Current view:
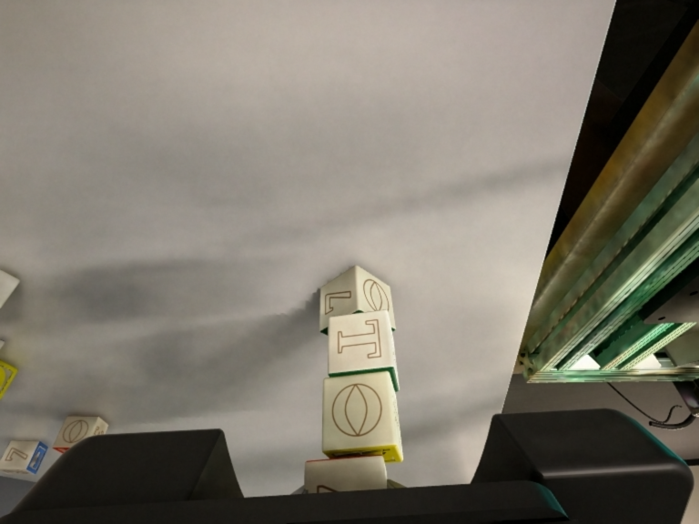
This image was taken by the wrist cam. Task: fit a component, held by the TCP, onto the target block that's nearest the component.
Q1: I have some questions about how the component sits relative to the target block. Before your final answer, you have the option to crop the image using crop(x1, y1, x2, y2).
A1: crop(240, 334, 430, 524)
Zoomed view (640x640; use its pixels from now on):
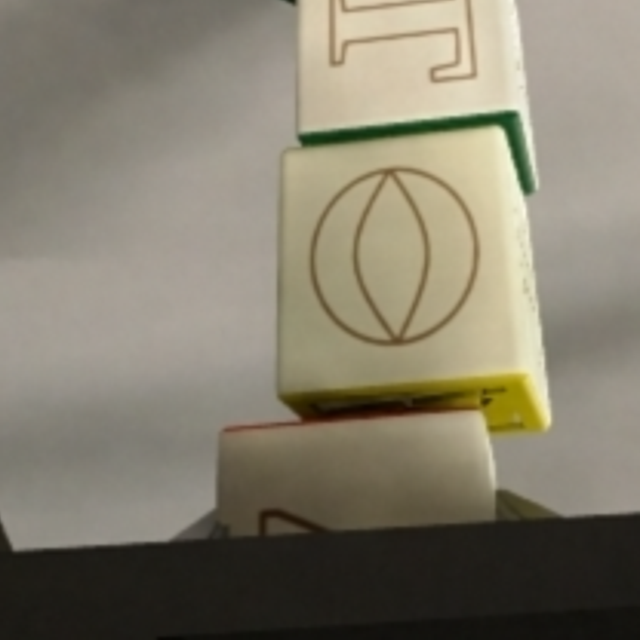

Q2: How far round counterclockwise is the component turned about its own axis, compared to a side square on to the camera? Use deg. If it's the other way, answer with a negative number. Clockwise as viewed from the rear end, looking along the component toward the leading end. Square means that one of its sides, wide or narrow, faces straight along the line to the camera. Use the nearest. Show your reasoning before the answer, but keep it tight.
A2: Across its leading end, its midline runs from (242, 451) to (488, 429)
Square to the camera, that would run from (240, 448) to (488, 432)
So it's rolled about 6° counterclockwise
Final answer: +6

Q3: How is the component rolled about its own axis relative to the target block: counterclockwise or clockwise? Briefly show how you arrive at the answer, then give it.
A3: Across its leading end, its midline runs from (242, 451) to (488, 429)
Matched to the target block, that would run from (244, 453) to (487, 427)
So it's rolled about 5° clockwise
Final answer: Clockwise

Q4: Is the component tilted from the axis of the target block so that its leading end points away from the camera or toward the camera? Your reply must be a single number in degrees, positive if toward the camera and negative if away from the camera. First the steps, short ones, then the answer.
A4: If it were straight, the component would be seen about 79° from end-on
It's seen about 80° from end-on
Its rear end leans 80 - 79 = 1° away from the camera, so its leading end points toward the camera
Final answer: +1

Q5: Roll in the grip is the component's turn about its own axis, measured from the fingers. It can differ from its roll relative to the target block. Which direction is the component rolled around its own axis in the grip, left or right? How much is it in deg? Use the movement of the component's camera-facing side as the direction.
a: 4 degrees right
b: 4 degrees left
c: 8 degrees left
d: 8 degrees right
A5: c

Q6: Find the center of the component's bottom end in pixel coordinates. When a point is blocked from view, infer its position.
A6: (364, 440)

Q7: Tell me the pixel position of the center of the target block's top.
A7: (421, 417)

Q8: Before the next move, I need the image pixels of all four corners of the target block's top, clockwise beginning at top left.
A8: (271, 400), (531, 377), (553, 432), (329, 450)

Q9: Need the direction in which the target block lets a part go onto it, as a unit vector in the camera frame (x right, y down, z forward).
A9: [-0.04, -0.76, 0.65]

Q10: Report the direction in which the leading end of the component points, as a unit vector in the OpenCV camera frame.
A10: [-0.06, -0.76, 0.65]

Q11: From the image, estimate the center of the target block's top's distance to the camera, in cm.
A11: 16.7 cm

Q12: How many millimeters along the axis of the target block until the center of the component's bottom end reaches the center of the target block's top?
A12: 2.2 mm

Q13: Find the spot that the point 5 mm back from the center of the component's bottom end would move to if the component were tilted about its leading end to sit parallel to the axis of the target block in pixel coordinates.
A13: (365, 488)
